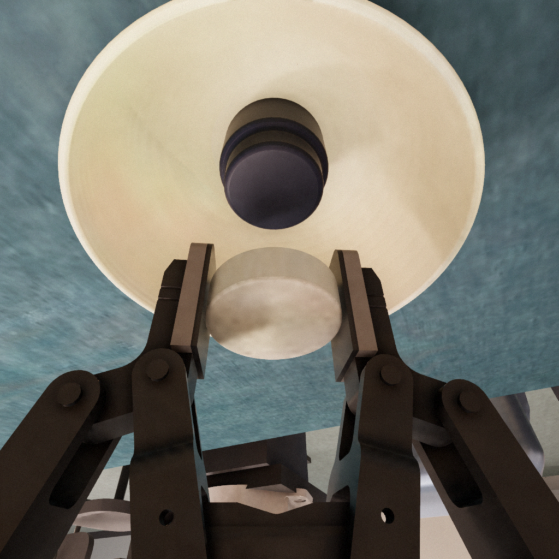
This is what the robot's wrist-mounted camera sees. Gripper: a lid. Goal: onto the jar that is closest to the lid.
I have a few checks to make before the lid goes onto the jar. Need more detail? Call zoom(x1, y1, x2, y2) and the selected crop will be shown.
zoom(130, 80, 400, 350)
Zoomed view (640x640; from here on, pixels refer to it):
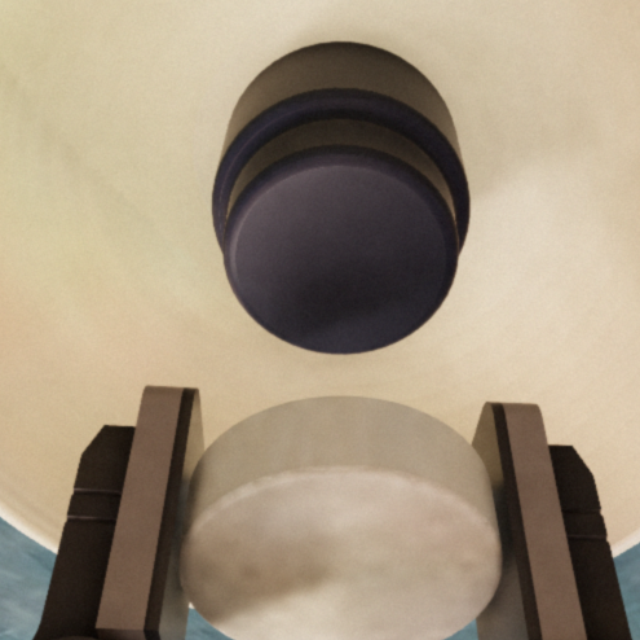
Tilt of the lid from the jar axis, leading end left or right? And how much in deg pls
left, 1°
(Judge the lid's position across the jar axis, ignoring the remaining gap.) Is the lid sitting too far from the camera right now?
Yes
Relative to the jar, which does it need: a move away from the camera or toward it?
toward
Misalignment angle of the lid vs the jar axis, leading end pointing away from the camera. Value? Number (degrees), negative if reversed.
-1
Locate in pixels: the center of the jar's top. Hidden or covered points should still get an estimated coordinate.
(341, 266)
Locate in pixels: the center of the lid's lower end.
(340, 505)
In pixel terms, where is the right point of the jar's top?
(458, 267)
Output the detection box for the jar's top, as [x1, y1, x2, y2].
[222, 155, 458, 357]
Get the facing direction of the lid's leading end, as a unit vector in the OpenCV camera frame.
[-0.02, -0.73, 0.68]
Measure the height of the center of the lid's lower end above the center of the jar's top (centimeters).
3.13 cm
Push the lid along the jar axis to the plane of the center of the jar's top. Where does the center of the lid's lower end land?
(340, 357)
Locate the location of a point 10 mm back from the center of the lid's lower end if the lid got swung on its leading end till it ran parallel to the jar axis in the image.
(340, 564)
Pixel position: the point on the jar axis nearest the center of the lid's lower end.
(340, 412)
